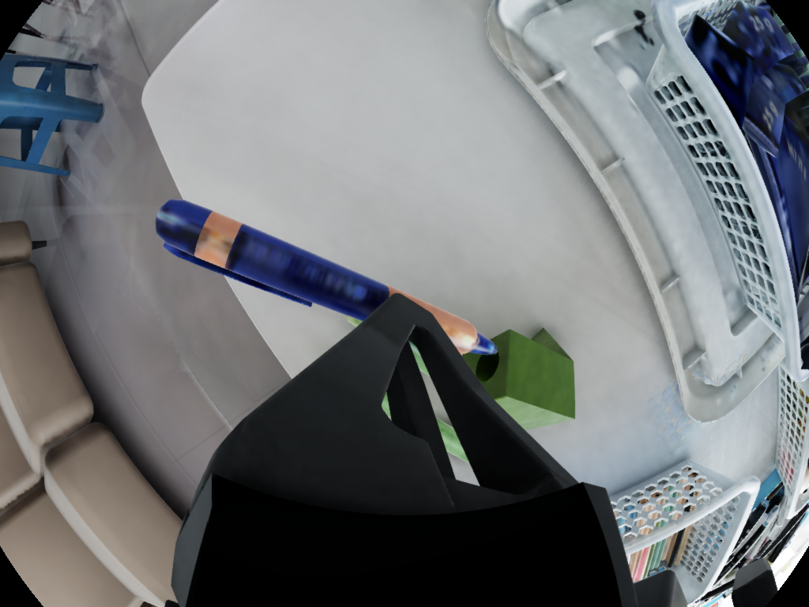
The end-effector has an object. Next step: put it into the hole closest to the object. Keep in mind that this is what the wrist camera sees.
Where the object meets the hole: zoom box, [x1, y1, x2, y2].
[420, 270, 570, 420]
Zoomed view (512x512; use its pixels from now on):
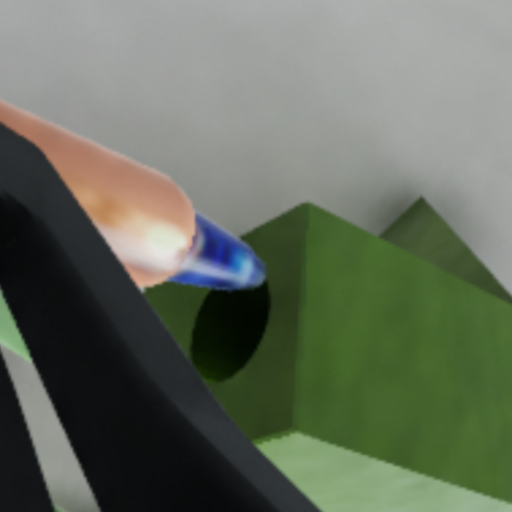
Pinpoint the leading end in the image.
(256, 274)
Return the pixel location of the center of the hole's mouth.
(229, 323)
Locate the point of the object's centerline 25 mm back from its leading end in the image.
(96, 213)
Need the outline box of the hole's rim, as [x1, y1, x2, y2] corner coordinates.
[190, 265, 270, 382]
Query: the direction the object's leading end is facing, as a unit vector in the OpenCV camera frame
[0.81, 0.33, 0.48]
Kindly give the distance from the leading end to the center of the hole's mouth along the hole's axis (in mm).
2.8 mm
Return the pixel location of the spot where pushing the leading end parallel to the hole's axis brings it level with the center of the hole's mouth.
(273, 282)
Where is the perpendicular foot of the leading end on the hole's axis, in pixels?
(211, 316)
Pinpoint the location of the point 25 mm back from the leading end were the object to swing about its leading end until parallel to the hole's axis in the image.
(77, 195)
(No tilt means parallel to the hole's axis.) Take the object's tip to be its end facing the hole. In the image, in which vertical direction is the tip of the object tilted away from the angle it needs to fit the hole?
Up
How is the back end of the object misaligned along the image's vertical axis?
Tilted down
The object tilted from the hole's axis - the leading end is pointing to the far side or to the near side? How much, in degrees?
Far side, 12°
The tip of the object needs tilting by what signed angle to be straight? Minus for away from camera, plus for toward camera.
+12°
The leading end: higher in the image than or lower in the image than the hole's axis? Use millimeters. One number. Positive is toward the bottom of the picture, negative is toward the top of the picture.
-6.5
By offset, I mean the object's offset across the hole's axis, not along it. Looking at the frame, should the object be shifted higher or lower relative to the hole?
Lower
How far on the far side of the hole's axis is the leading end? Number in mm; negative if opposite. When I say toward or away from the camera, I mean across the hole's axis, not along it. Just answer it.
-5.1
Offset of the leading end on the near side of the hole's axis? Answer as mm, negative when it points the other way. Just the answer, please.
5.1
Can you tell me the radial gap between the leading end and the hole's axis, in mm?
8.3 mm
